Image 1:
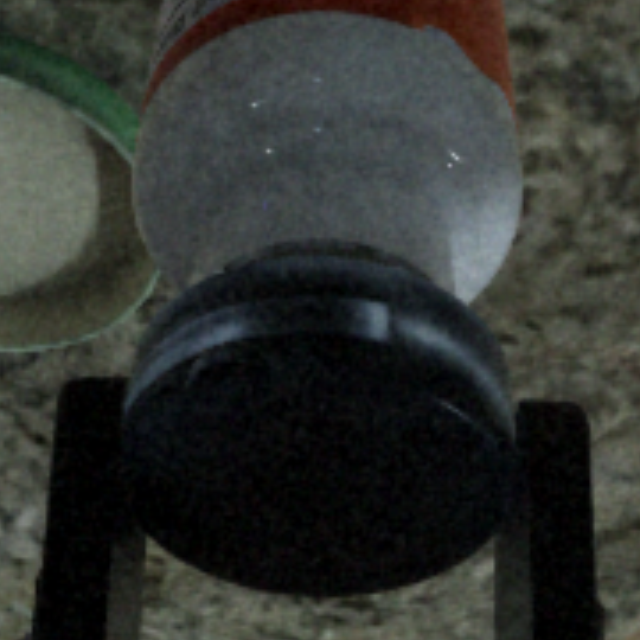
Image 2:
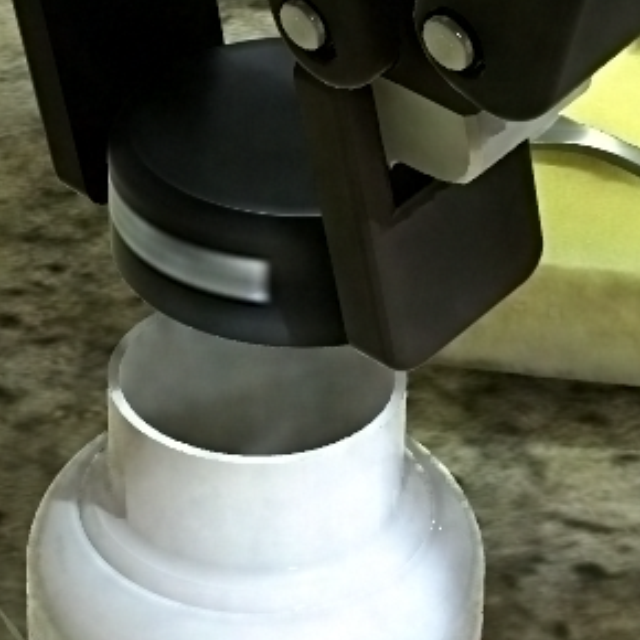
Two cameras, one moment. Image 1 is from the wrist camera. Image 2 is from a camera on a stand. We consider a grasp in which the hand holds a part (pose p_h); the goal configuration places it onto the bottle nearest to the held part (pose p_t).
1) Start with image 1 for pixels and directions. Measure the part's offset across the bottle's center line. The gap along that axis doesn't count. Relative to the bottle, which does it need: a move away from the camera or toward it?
away

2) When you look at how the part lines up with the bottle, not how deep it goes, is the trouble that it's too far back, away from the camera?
No
